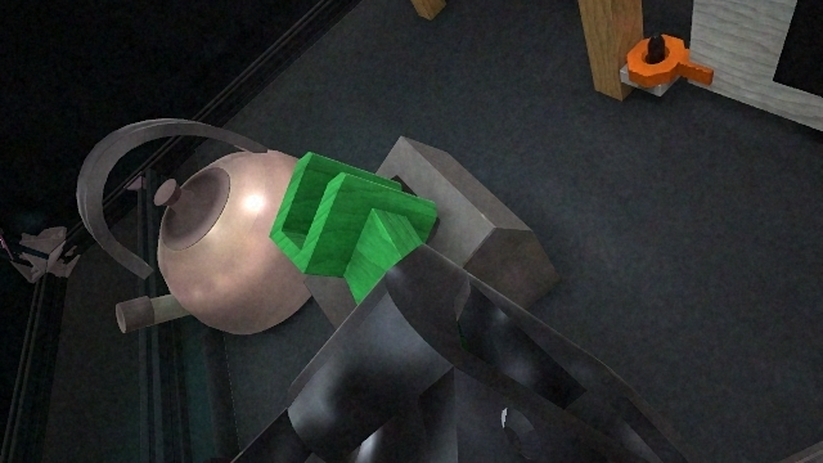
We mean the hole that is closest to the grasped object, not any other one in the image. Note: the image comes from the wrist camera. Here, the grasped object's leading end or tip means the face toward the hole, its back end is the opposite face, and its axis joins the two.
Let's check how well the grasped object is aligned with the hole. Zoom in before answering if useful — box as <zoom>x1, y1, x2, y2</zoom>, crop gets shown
<zoom>220, 70, 520, 370</zoom>
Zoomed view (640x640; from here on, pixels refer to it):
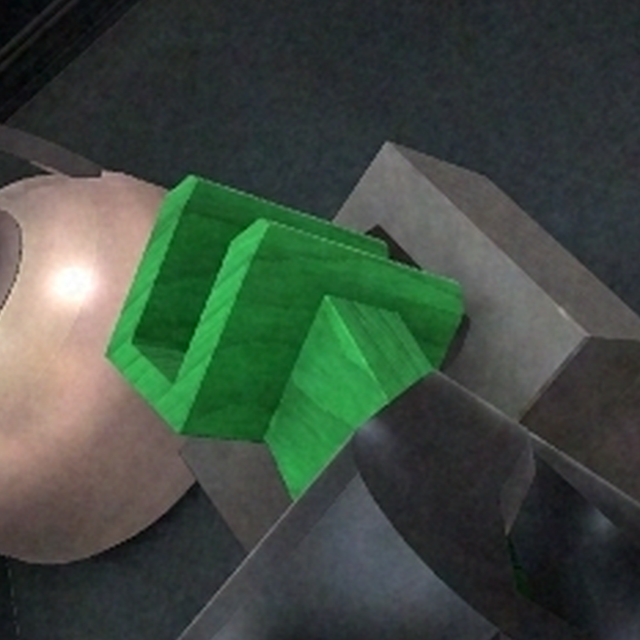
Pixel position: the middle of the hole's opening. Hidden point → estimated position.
(366, 347)
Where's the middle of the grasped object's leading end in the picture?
(390, 344)
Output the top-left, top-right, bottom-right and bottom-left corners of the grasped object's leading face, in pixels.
(381, 240), (475, 292), (399, 456), (316, 390)
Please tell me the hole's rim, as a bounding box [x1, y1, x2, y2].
[270, 216, 479, 478]
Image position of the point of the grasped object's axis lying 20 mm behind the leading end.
(295, 323)
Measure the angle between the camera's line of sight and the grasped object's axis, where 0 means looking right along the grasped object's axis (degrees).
45
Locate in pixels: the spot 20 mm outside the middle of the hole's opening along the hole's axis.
(285, 344)
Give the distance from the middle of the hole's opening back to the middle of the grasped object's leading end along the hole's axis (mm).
3.9
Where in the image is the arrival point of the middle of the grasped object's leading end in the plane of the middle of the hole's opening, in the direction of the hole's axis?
(403, 345)
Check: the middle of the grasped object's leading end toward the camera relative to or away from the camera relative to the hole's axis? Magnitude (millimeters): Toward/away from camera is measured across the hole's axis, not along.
7.7 mm toward
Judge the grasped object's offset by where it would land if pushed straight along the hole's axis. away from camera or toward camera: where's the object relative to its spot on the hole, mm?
toward camera, 7.7 mm
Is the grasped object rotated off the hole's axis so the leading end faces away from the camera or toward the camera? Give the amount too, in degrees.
8° toward
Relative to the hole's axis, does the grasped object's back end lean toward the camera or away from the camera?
away
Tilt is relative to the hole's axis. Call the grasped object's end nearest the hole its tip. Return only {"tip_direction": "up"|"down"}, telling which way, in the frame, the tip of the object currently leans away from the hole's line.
{"tip_direction": "down"}
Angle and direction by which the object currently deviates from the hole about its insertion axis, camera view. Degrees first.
16° counterclockwise
